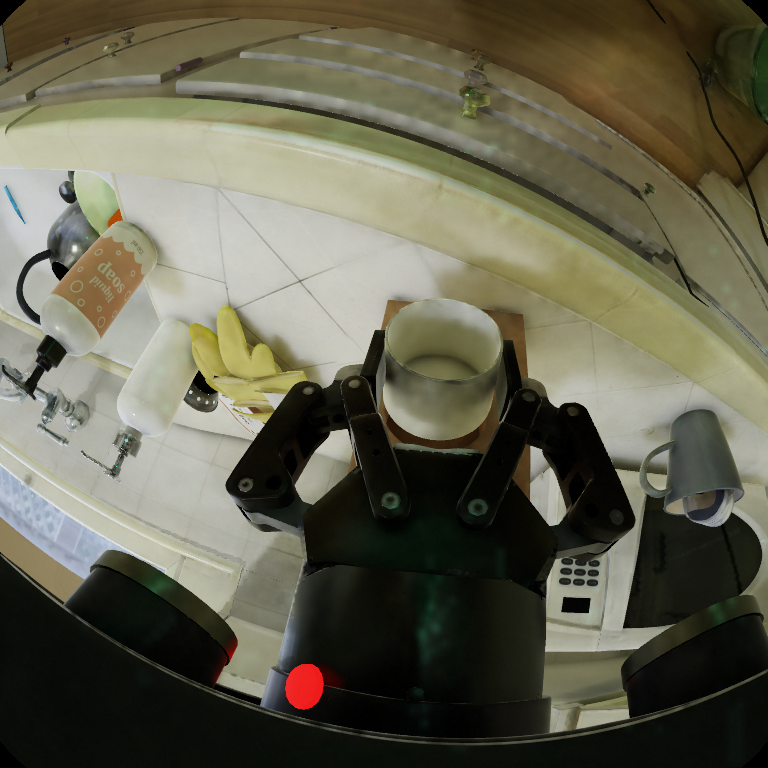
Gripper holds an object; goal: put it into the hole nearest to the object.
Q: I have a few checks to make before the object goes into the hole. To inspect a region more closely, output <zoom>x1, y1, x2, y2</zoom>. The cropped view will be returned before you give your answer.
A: <zoom>310, 290, 510, 490</zoom>
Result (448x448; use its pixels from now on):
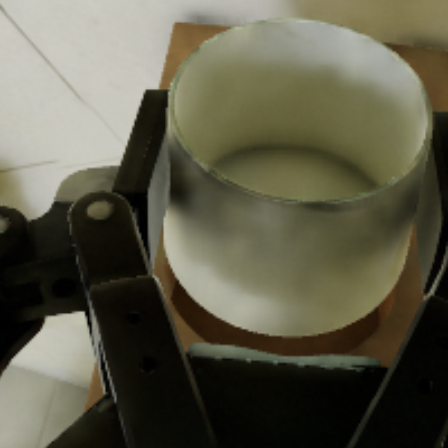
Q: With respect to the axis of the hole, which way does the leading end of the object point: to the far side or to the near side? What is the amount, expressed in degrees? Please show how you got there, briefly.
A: Leading end at (285, 236)
50 mm back along its center line: (297, 115)
If it were straight, that would be at (300, 111)
The difference has a component of 4.1 px to the near side
At about 3.77 px/mm, that's 4.1 / 3.77 = 1.1 mm
Its rear end leans asin(1.1 / 50) = 1° that way, so its leading end points to the far side
=> Far side, 1°
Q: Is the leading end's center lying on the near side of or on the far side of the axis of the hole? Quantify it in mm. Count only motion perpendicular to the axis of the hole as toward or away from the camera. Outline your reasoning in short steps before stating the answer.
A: Leading end at (285, 236), hole at (281, 265)
Gap along the axis ≈ 25.4 mm
Pushed straight in, it lands at (279, 282)
Its miss has a component of 17.5 px to the near side
Scale that way ≈ 3.1 px/mm
Offset = 17.5 / 3.1 = 5.6 mm
=> Near side, 5.6 mm
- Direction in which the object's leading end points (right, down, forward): [0.07, 0.52, 0.85]
